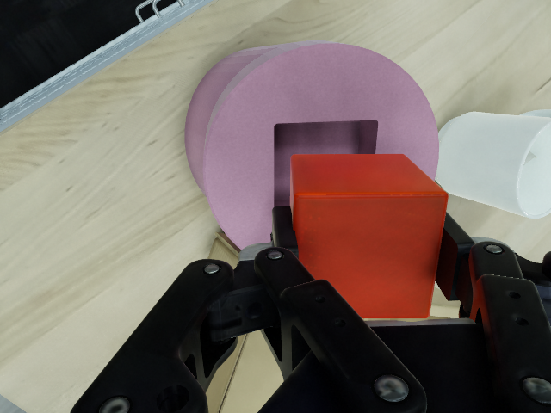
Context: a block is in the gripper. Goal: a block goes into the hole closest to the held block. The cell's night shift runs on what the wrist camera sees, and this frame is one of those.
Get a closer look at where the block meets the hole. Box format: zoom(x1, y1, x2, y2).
zoom(220, 50, 490, 320)
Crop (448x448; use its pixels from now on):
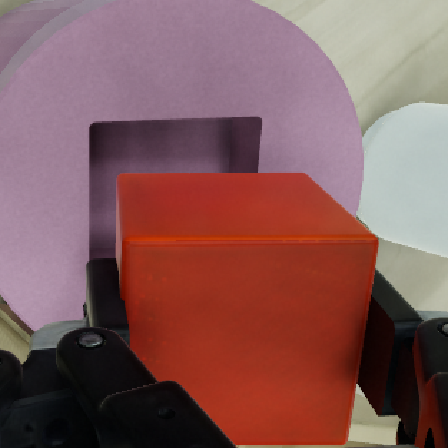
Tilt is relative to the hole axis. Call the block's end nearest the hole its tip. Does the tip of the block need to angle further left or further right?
Further left
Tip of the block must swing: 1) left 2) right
1
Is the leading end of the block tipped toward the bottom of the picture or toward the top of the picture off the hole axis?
down
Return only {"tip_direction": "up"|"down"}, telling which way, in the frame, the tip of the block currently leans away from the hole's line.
{"tip_direction": "down"}
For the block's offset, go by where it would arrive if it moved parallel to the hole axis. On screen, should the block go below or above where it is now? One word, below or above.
above
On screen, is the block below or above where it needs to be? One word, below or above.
below
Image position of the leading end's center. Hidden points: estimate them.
x=206, y=259
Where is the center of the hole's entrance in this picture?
x=173, y=202
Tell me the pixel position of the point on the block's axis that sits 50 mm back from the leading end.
x=237, y=345
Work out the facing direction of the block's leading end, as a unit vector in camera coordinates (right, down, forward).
[0.02, -0.37, 0.93]
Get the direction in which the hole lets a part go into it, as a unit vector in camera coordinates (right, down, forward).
[-0.13, -0.40, 0.91]
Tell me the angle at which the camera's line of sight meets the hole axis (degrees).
24°
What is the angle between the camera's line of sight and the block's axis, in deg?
23°
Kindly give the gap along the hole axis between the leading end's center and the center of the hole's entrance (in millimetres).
29.2 mm
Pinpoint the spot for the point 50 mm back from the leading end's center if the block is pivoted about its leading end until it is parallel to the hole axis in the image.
x=270, y=352
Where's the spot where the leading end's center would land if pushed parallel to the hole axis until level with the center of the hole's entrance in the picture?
x=181, y=222
